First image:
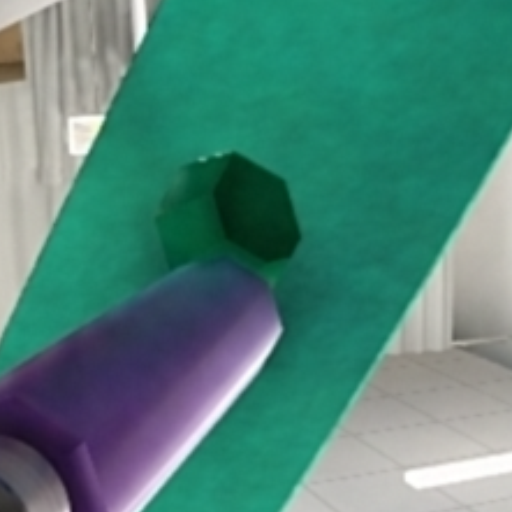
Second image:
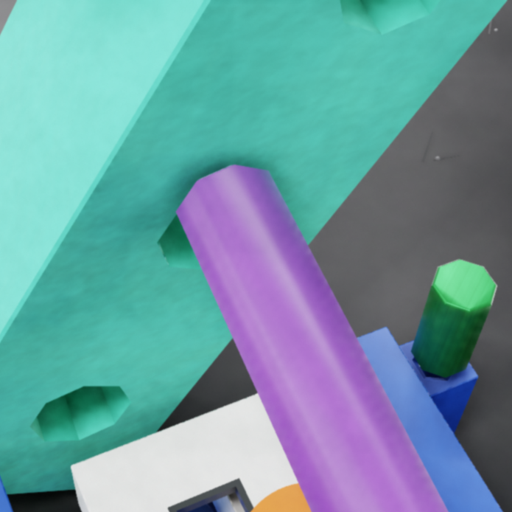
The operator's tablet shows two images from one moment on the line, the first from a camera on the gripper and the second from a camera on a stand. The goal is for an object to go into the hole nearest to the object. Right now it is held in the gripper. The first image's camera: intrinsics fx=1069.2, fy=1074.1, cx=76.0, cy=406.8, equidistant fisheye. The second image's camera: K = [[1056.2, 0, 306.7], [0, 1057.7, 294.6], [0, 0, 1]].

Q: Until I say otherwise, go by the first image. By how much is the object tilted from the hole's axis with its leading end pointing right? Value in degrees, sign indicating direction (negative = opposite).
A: 0
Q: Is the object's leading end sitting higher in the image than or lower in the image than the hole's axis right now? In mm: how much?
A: Lower, 13.3 mm
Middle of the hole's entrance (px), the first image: (226, 226)
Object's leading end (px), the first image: (221, 317)
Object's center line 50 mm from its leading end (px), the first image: (105, 416)
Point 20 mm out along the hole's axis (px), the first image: (190, 246)
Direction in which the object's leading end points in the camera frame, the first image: [0.38, -0.29, 0.88]
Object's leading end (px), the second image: (223, 196)
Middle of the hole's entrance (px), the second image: (214, 232)
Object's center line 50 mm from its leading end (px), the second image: (336, 426)
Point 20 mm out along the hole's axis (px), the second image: (252, 313)
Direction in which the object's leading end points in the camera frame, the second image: [-0.39, -0.77, 0.51]
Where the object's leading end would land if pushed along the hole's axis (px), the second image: (218, 185)
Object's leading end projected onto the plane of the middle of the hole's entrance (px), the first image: (225, 313)
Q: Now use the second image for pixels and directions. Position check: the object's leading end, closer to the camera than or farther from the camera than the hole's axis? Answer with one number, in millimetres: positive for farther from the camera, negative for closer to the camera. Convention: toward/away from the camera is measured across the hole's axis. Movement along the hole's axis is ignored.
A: -12.6
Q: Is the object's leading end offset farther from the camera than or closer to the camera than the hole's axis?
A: Closer
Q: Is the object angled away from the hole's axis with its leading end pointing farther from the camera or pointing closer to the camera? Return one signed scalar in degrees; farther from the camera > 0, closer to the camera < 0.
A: 0
